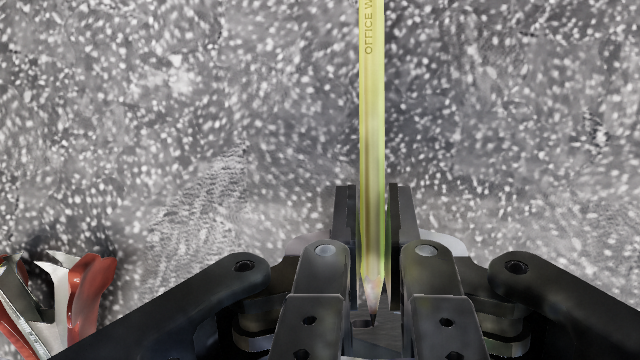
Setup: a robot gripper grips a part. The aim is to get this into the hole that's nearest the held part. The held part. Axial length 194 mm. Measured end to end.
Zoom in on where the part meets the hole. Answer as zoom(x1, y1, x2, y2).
zoom(310, 220, 450, 360)
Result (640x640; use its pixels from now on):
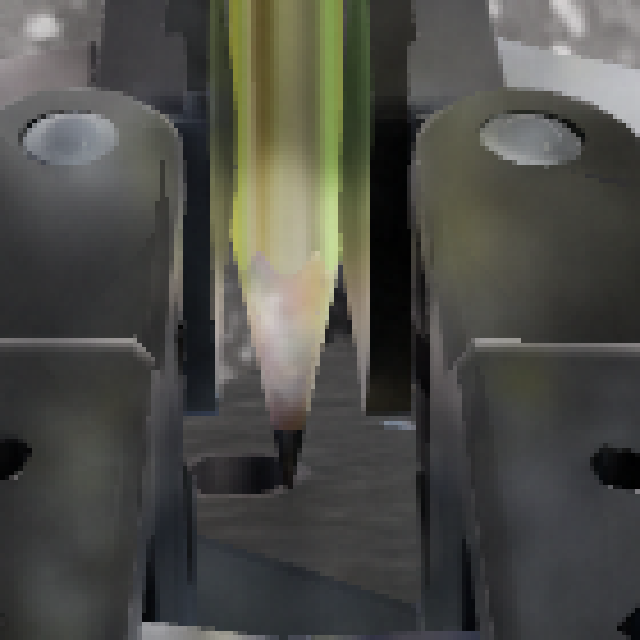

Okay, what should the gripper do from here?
Tilt the part's tail end 3° left, pivoting on its leading end. Shift the part 3.6 mm left and 3.3 mm farther from the camera. Then guide it straight in.
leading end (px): (288, 487)
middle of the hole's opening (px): (237, 474)
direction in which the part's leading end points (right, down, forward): [0.01, 1.00, 0.07]
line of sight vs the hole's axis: 70°
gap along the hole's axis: 0.1 mm
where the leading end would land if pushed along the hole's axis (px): (288, 488)
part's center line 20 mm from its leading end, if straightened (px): (270, 207)
